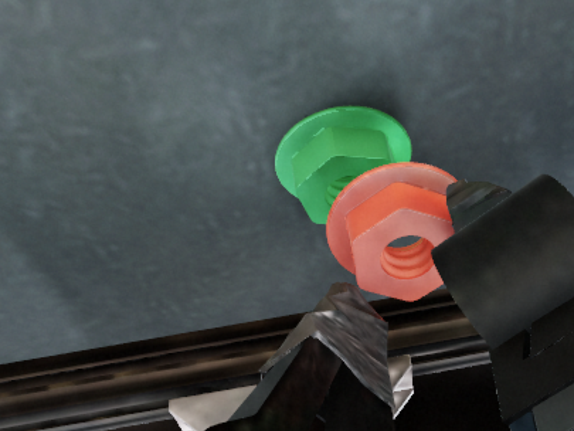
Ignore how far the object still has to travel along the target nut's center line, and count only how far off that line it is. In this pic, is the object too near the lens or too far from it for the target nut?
Too far

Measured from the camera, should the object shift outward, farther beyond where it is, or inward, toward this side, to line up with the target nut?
Inward

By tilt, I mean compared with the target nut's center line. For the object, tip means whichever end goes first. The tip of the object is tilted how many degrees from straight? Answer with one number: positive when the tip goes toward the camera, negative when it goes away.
-14°

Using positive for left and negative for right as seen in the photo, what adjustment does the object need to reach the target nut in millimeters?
+10 mm
